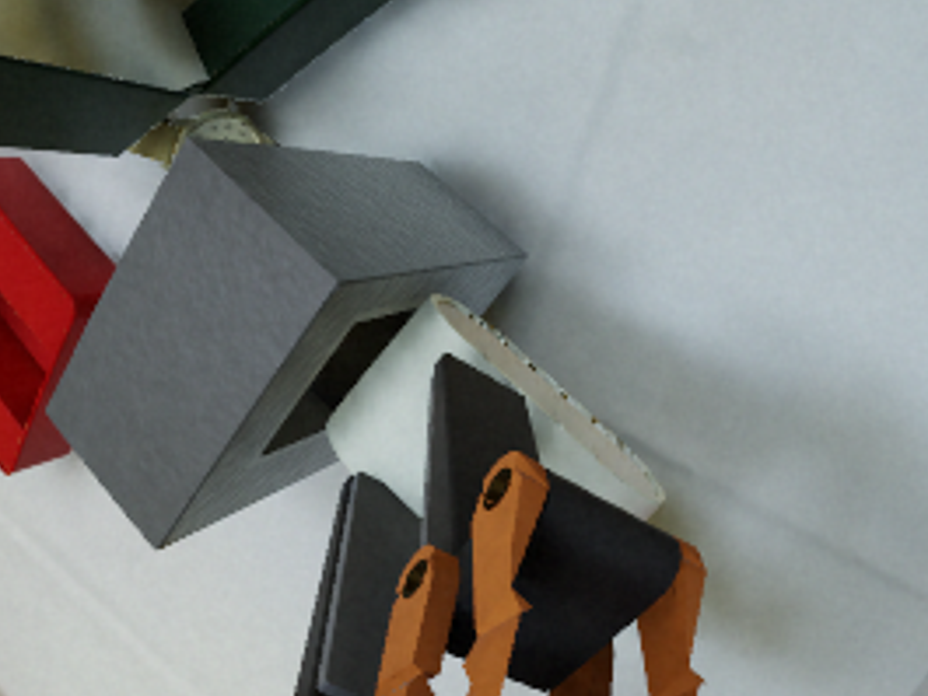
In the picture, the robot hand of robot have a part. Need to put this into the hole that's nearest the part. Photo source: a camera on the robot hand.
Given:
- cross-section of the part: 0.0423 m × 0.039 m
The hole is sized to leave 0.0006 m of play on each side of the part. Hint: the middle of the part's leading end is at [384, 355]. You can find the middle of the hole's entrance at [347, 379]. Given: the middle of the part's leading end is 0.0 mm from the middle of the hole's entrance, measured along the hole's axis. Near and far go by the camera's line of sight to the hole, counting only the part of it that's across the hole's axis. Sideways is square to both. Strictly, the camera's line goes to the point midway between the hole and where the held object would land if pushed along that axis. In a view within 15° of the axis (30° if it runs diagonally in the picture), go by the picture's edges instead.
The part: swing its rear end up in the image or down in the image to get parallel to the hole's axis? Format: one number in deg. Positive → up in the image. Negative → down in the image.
-0.8

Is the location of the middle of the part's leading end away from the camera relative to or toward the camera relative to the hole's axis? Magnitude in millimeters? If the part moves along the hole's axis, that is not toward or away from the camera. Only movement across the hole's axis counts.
Can't tell exactly from this view: somewhere between 6.0 mm away and 20.0 mm away. I'd look again from closer, or from another side.

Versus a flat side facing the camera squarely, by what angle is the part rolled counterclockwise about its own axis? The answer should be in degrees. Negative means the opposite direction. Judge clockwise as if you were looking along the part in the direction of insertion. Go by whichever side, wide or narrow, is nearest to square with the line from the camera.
16.4

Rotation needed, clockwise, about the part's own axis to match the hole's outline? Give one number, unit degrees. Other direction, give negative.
-9.3

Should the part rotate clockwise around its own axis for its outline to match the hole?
no

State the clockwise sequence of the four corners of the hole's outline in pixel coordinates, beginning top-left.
[354, 323], [433, 303], [343, 422], [256, 459]

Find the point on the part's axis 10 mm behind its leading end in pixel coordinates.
[412, 382]
